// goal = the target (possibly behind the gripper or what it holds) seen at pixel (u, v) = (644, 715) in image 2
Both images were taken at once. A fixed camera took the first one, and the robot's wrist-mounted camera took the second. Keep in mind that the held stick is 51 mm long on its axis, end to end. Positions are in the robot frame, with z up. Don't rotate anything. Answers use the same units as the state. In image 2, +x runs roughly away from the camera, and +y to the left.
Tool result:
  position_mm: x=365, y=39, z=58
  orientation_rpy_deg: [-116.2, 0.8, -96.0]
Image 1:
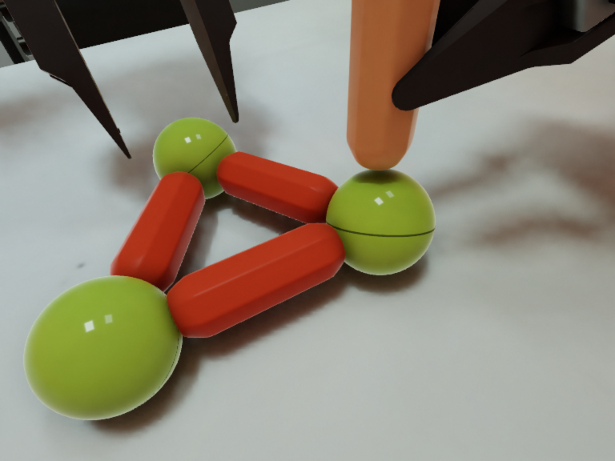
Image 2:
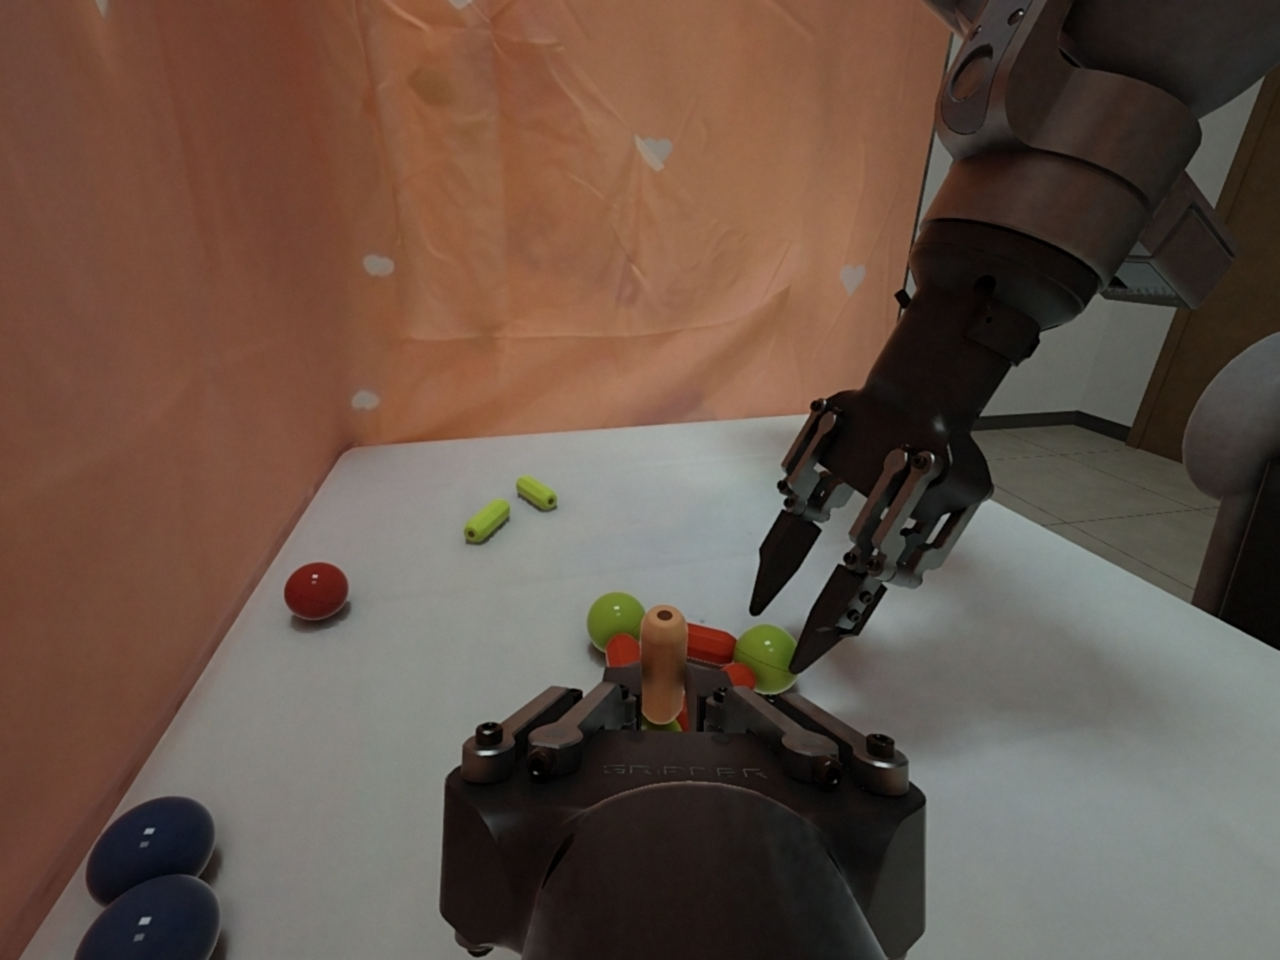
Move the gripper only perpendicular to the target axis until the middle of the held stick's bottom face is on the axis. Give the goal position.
x=366, y=45, z=58
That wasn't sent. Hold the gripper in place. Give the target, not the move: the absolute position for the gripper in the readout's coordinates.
x=365, y=39, z=58
